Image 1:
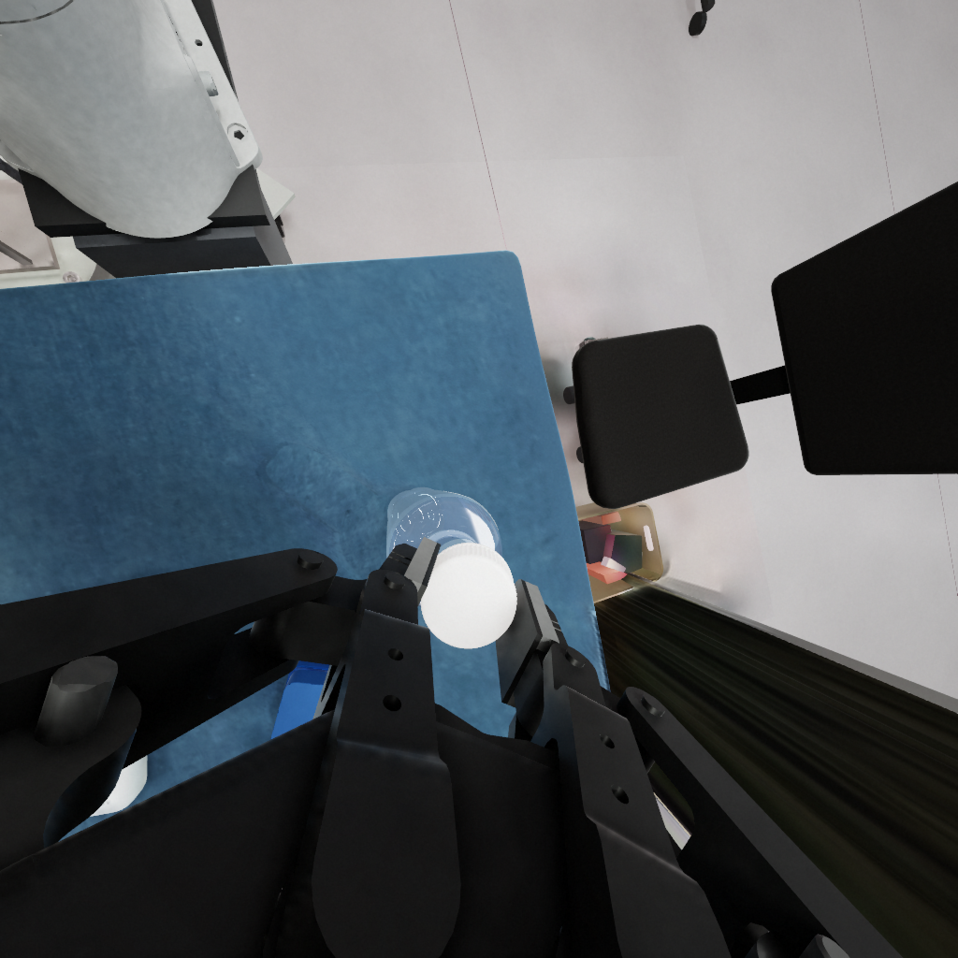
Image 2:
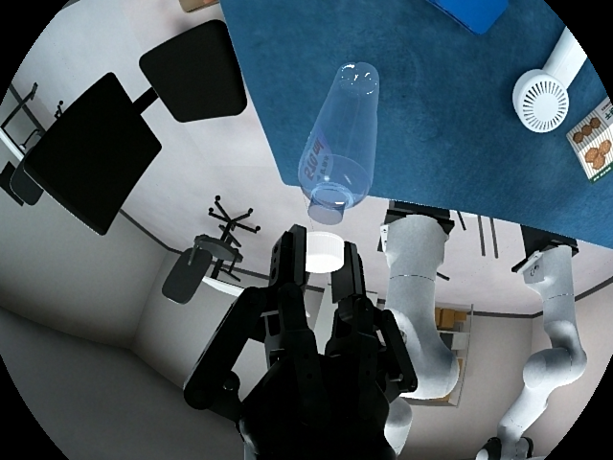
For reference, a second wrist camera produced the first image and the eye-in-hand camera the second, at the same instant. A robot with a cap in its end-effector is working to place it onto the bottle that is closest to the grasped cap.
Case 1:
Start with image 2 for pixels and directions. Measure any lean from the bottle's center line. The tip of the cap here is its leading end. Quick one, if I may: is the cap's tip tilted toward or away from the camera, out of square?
Away
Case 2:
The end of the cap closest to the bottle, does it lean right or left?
It leans left.
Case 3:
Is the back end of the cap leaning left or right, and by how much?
Right, 12.4°
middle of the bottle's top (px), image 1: [450, 565]
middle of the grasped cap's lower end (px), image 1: [468, 586]
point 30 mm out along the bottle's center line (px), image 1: [464, 583]
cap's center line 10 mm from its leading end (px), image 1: [468, 597]
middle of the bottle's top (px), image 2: [331, 200]
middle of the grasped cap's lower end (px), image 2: [319, 243]
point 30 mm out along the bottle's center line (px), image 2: [322, 236]
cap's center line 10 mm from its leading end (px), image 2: [318, 257]
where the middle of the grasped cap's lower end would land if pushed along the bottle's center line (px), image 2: [330, 200]
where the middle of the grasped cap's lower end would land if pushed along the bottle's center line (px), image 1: [451, 564]
